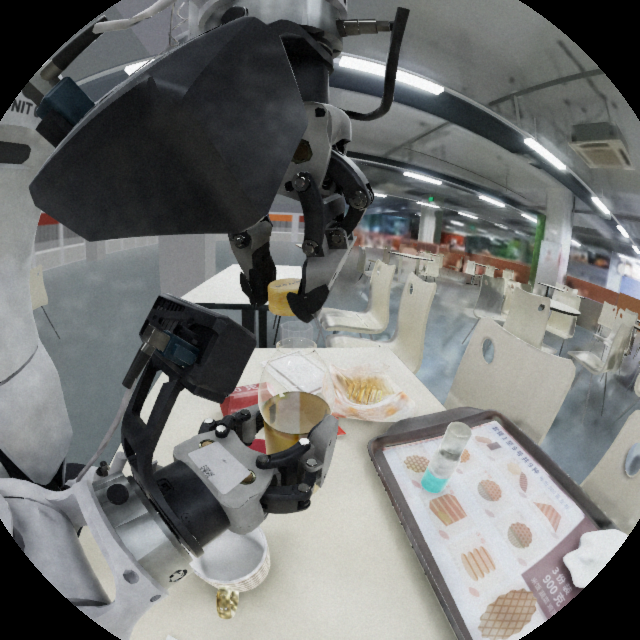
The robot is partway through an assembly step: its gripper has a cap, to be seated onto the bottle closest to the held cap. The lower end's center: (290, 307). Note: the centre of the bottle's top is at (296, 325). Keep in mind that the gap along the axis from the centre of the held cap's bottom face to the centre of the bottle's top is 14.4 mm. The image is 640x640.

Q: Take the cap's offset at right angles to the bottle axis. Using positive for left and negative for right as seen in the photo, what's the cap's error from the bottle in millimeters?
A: +4.8 mm
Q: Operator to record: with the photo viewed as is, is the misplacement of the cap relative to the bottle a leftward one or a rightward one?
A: Leftward
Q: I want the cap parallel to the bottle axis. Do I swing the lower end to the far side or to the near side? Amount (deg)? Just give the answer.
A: 6.3° to the near side
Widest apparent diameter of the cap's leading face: 42 px
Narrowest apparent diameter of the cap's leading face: 17 px
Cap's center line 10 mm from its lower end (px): (289, 293)
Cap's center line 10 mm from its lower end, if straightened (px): (290, 293)
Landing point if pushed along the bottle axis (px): (289, 327)
